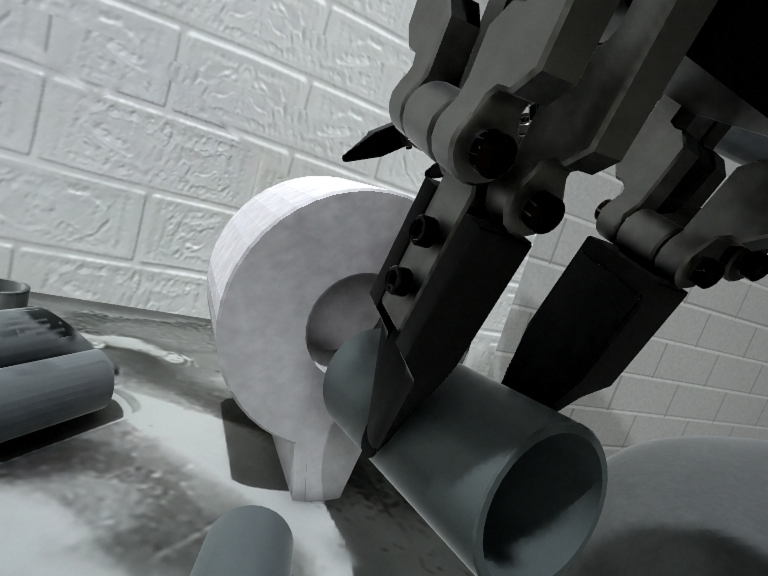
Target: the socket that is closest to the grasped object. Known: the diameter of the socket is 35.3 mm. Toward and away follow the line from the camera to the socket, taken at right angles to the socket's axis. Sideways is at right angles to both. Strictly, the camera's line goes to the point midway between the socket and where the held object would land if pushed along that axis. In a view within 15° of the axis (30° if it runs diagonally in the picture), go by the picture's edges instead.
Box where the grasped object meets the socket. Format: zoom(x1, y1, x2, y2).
zoom(260, 116, 720, 576)
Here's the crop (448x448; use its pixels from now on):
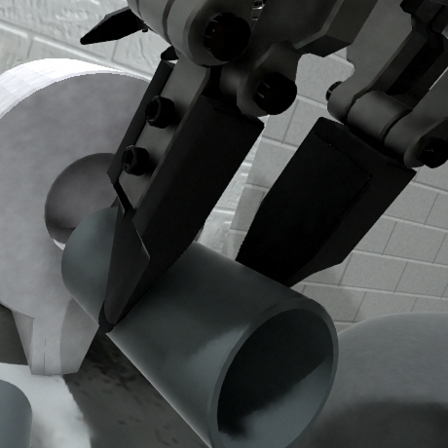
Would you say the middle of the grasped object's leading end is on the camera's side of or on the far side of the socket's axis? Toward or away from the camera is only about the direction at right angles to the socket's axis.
far side
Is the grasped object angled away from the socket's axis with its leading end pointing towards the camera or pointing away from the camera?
away
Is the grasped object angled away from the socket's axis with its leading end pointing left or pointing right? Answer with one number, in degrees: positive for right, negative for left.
-8
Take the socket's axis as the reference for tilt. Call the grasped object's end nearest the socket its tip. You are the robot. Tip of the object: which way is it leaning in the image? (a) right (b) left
b
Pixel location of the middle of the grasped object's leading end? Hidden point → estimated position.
[110, 257]
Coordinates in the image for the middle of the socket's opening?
[99, 207]
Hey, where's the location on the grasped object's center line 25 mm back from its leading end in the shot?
[152, 289]
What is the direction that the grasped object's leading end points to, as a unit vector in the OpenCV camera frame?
[-0.47, -0.16, 0.87]
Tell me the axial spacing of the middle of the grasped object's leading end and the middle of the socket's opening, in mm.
7.0 mm
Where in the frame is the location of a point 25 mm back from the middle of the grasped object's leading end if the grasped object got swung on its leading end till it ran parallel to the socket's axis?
[145, 301]
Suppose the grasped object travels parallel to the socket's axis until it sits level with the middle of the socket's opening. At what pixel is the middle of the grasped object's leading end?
[102, 247]
